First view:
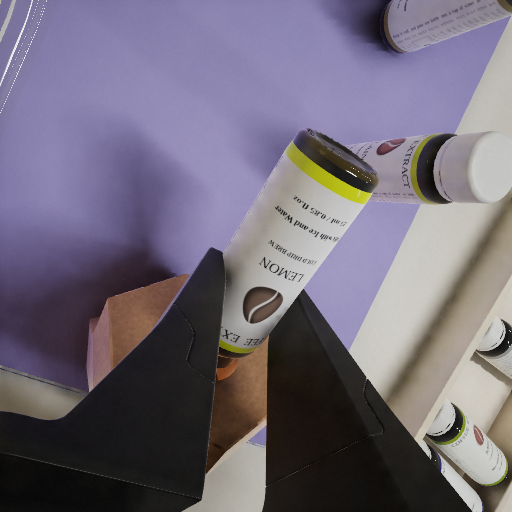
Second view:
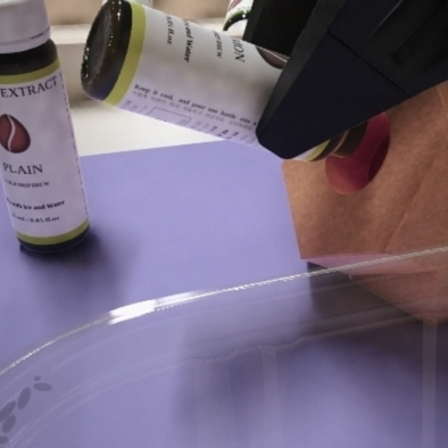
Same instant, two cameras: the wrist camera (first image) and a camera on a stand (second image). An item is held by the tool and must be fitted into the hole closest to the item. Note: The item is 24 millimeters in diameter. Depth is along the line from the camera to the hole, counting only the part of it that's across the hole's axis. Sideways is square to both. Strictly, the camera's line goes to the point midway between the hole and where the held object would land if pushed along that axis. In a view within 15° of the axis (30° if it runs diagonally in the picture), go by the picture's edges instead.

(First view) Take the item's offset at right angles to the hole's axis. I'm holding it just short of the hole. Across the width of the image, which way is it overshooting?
To the right.
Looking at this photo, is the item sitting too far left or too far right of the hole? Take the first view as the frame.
It's sitting too far right.
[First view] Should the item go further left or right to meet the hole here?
left
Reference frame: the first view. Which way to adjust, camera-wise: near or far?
Far.
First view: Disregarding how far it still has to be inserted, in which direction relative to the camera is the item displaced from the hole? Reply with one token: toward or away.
toward
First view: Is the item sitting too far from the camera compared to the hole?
No
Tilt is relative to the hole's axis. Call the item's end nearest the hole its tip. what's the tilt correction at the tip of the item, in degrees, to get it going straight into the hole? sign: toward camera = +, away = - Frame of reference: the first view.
-7°
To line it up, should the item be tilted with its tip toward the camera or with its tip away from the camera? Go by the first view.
Tilt it 7° with its tip away from the camera.
